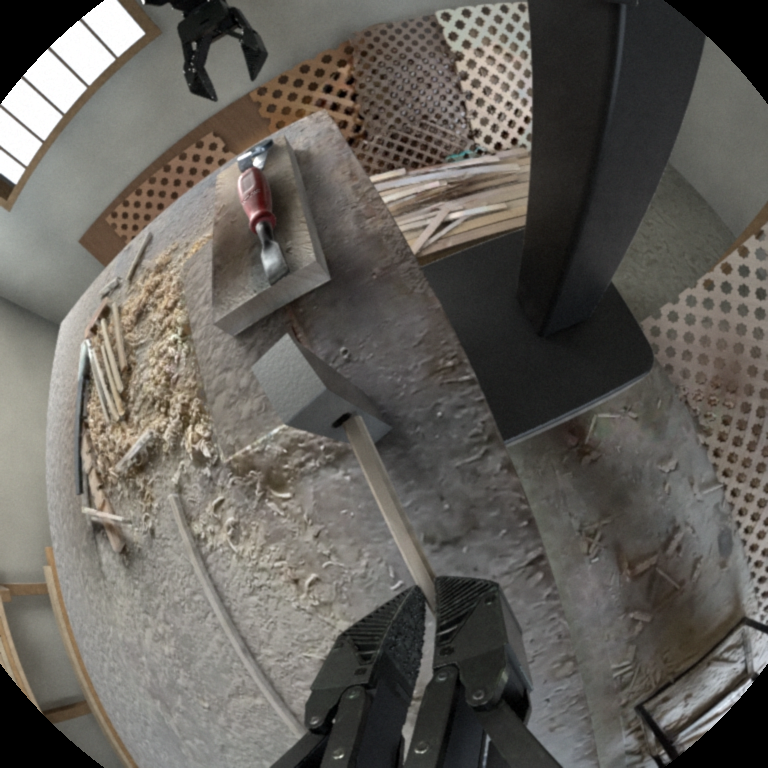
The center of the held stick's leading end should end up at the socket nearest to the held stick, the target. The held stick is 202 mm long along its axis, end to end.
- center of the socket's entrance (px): (341,420)
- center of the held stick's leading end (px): (351,420)
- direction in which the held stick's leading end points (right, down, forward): [-0.42, -0.85, 0.31]
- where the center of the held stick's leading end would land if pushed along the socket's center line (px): (348,416)
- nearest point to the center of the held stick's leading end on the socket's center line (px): (344,424)
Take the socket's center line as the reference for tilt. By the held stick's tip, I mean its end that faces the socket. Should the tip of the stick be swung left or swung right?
It should be swung left.
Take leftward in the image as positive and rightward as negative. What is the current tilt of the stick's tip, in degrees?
-13°
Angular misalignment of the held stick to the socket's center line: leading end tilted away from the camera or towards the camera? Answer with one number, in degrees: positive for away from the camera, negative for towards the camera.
-6
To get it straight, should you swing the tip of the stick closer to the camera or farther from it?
farther
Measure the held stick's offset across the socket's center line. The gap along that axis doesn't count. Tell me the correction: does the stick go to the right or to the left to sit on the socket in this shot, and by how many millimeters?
To the left, 4 millimeters
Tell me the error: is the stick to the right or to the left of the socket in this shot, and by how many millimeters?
To the right, 4 millimeters
